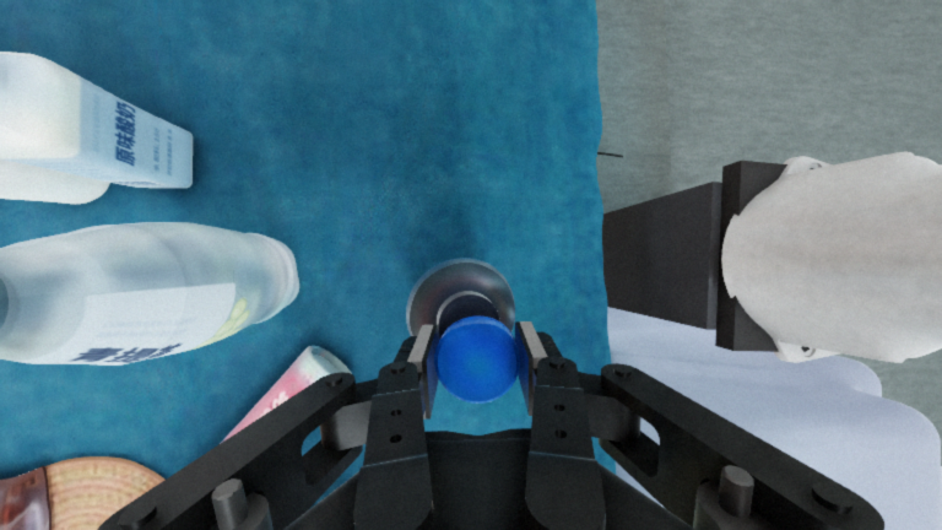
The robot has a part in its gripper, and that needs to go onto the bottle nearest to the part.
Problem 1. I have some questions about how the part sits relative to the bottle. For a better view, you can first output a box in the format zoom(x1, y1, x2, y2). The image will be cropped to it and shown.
zoom(380, 260, 560, 440)
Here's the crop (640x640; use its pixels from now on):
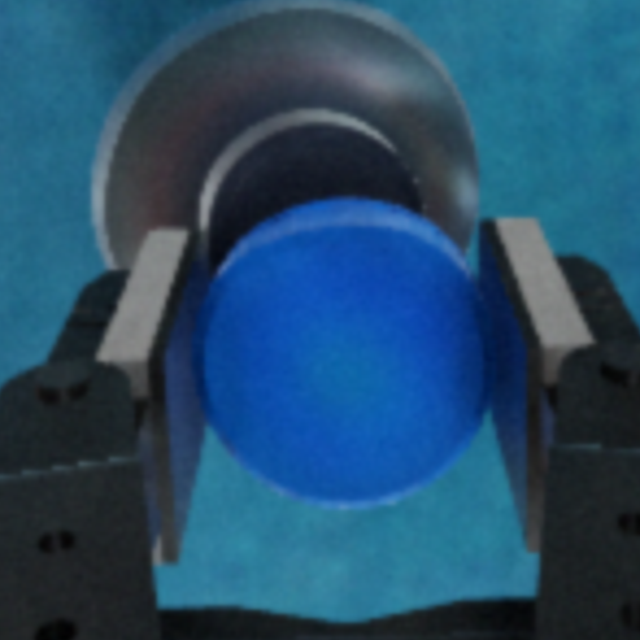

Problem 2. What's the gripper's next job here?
Tilt the part's tail end 7° right, pivoting on its leading end. Move the part 2.7 mm left and 11.1 mm toward the top of the picture. Then guide it straight on.
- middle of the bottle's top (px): [320, 235]
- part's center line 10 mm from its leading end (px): [346, 353]
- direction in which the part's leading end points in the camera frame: [0.00, -0.02, 1.00]
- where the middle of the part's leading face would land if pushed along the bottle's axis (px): [342, 324]
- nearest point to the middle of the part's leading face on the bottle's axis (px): [322, 238]
